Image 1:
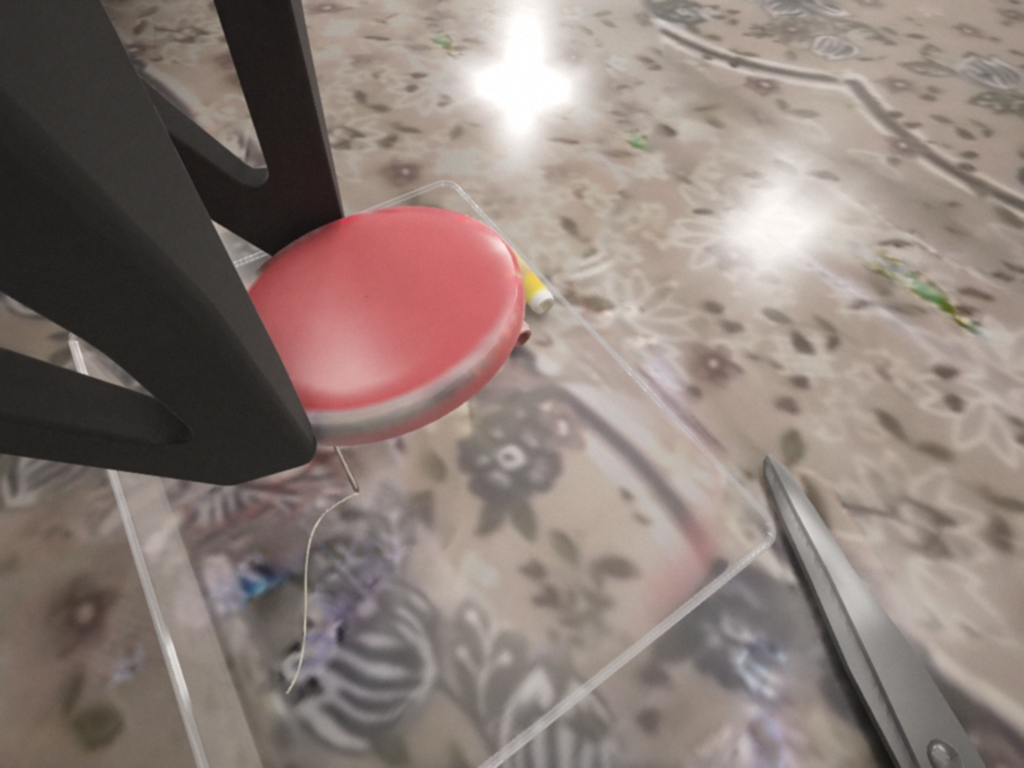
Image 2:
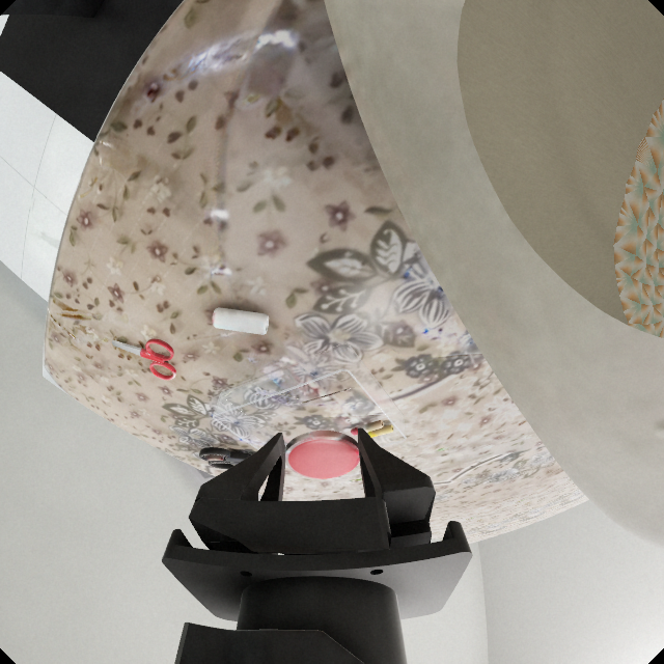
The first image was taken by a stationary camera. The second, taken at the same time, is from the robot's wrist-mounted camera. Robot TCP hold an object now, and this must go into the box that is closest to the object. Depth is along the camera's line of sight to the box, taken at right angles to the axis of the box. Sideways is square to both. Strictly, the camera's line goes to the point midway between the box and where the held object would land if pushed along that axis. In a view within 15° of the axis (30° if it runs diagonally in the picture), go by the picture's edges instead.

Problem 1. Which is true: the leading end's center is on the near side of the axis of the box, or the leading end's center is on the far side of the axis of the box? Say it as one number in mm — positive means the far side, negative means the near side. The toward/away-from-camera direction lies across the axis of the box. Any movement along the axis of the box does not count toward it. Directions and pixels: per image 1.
9
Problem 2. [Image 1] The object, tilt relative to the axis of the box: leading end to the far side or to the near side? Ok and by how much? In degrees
Near side, 7.9 degrees
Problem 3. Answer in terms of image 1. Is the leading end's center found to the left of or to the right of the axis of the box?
Right
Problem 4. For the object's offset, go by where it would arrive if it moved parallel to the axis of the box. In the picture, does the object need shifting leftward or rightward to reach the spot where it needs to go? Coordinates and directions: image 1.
It needs shifting leftward.
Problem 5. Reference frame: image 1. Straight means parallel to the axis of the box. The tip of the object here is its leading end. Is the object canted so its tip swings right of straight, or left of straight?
Right
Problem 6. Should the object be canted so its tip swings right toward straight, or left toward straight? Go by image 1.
Left
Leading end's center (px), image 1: (378, 321)
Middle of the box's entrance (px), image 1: (389, 420)
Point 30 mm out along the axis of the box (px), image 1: (351, 306)
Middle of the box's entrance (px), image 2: (309, 431)
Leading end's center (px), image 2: (322, 453)
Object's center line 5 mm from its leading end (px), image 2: (322, 459)
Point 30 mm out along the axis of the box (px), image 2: (305, 473)
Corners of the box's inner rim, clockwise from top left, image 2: (211, 416), (346, 369), (406, 439), (287, 467)
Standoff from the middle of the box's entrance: 15 mm
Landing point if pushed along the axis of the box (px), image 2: (324, 432)
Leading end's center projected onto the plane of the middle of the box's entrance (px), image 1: (393, 375)
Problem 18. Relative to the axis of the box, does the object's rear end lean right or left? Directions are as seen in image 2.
Right
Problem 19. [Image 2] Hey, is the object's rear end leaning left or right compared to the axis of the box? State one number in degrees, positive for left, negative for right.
-4.5
